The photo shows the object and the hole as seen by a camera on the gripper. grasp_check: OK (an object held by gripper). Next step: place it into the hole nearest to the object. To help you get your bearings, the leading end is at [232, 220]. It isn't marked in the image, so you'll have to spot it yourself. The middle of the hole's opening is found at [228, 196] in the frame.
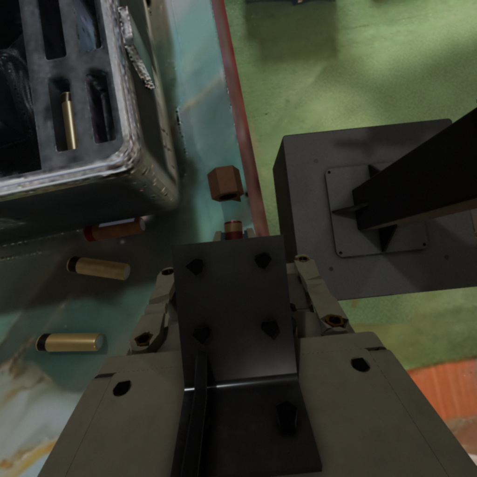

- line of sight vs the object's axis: 80°

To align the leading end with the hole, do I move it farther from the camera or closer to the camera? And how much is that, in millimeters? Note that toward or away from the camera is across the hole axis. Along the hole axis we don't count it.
Can't tell exactly from this view: somewhere between 3.0 mm closer and 10.0 mm farther. A closer look or another angle would help.
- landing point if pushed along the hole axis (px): [227, 195]

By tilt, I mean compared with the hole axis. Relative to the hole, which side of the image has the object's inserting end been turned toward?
Right
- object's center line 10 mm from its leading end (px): [233, 233]
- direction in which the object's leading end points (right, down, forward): [-0.09, -0.99, 0.09]
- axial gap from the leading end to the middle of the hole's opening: 20.0 mm
